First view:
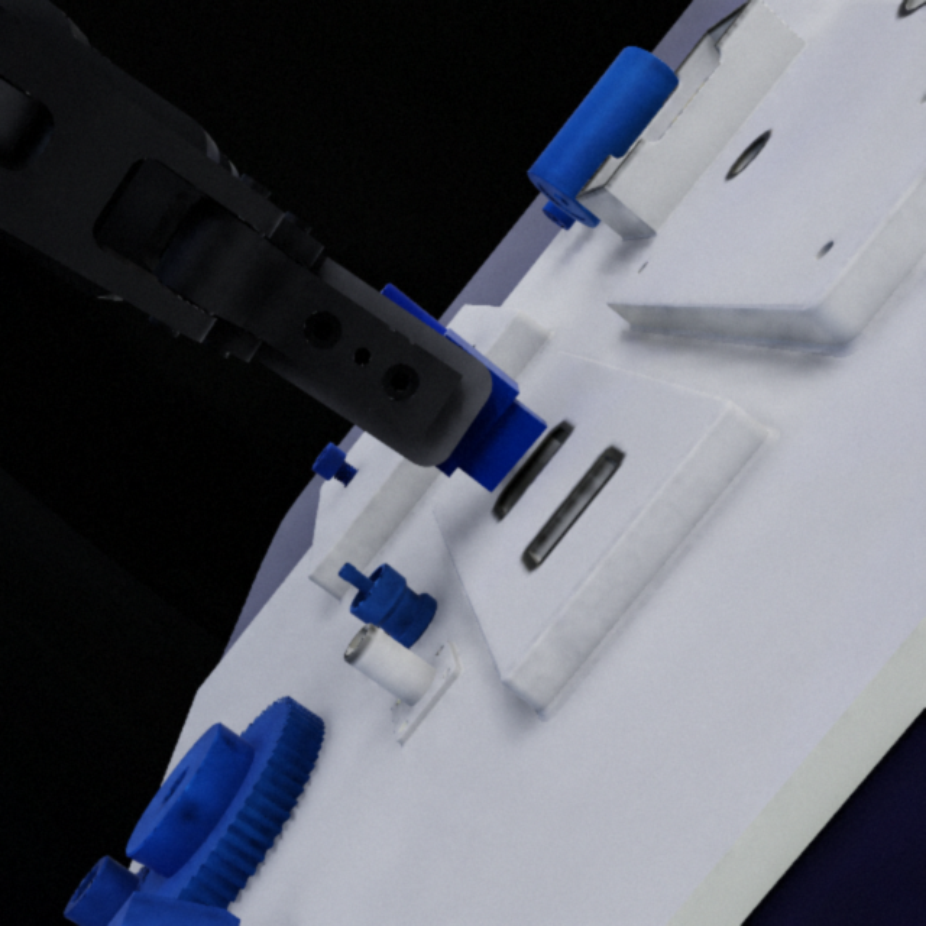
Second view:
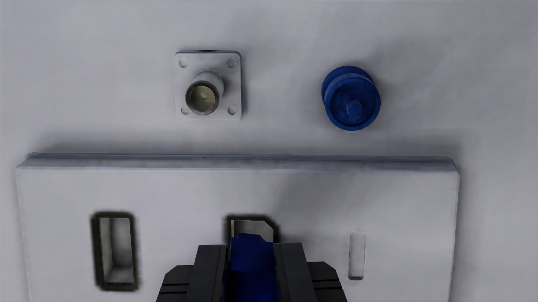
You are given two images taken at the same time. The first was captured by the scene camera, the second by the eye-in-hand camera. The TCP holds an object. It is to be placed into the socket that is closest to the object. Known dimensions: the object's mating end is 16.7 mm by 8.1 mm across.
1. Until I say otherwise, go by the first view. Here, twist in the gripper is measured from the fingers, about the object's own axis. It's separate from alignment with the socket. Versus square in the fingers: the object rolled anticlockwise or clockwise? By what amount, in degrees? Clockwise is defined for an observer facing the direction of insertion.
Clockwise, 9°

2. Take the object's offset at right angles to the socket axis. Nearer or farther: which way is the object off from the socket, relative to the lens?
Nearer

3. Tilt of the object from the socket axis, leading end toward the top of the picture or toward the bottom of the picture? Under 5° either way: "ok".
ok

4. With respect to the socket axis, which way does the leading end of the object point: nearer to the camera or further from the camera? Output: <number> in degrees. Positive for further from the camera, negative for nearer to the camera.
-4

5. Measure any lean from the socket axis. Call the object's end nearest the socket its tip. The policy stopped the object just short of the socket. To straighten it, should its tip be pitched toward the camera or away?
Its tip should be pitched away from the camera.

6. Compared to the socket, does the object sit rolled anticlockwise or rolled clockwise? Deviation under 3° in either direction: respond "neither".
Clockwise

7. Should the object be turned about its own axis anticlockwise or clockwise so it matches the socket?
Anticlockwise
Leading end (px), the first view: x=519, y=456
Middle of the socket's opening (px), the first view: x=531, y=469
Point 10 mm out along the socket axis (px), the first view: x=491, y=437
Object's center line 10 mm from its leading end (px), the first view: x=478, y=424
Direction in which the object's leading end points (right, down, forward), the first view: [0.78, 0.62, 0.11]
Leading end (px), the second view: x=248, y=262
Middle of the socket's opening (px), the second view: x=252, y=254
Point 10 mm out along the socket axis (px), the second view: x=250, y=271
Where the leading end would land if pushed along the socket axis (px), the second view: x=249, y=256
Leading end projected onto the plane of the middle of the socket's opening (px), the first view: x=533, y=467

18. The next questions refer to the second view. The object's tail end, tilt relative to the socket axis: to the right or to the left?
Right

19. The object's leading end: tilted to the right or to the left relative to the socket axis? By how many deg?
Left, 4°
